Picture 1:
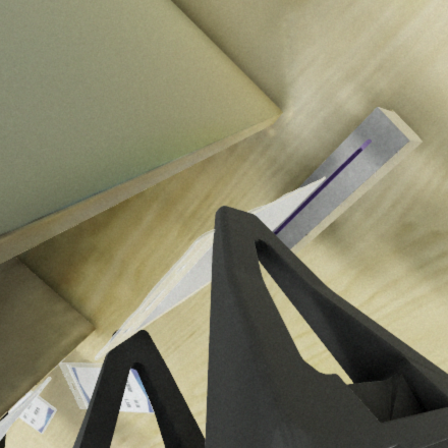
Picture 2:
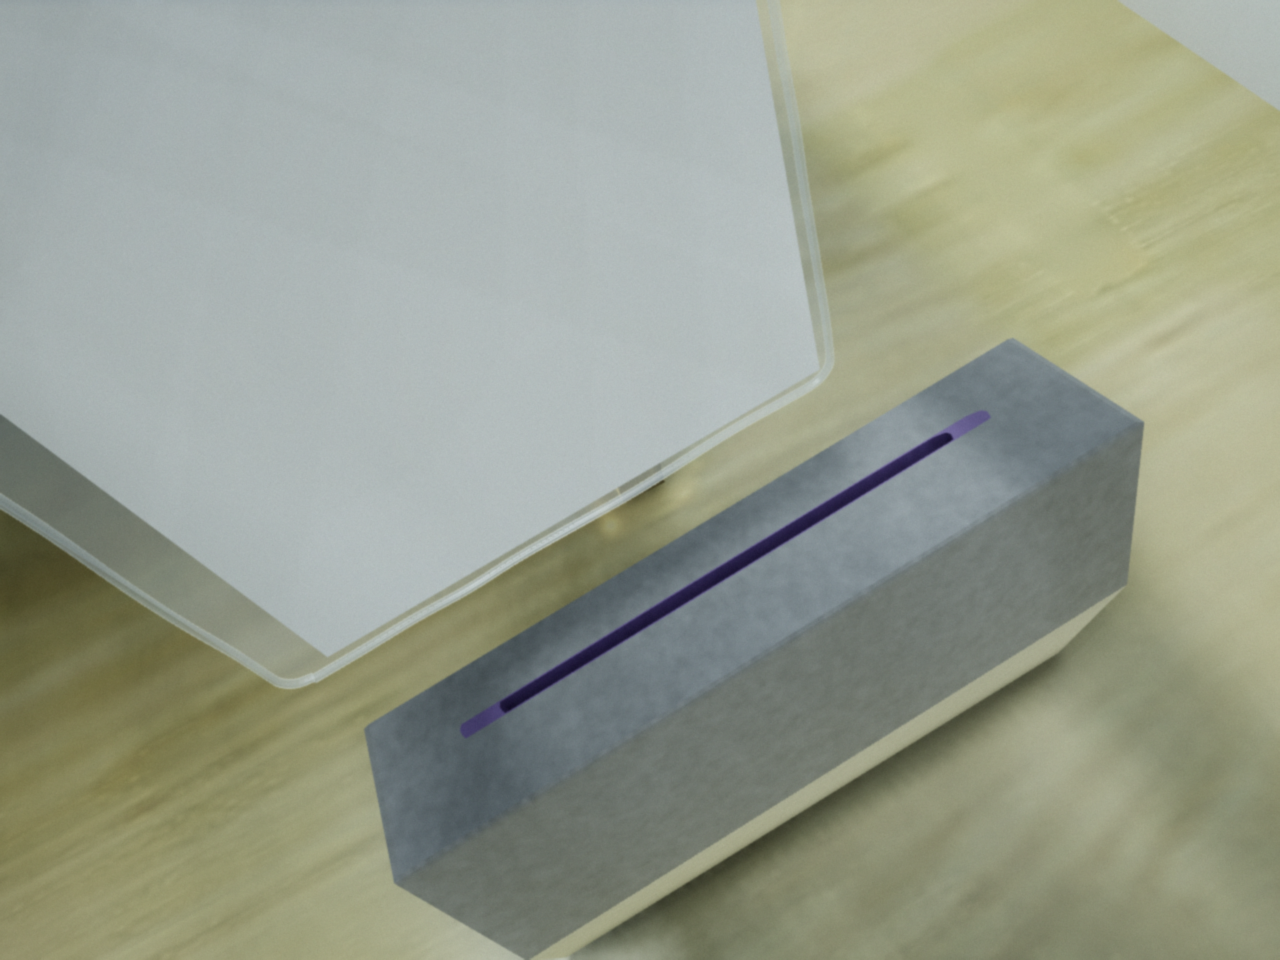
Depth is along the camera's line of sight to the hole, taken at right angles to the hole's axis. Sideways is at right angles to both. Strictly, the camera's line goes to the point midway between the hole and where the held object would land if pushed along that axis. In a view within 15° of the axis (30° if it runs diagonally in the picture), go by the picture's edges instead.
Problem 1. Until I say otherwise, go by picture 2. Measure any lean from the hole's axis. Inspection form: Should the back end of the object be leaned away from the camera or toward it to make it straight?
The back end should be leaned 6° away from the camera.
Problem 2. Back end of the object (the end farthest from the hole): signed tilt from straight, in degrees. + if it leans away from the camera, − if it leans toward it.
-6°
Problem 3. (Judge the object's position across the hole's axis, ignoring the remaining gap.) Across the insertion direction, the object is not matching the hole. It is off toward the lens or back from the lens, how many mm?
Toward the lens, 3.9 mm.
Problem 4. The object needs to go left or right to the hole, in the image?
Right
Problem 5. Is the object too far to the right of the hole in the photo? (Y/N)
N
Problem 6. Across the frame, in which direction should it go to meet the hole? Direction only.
right
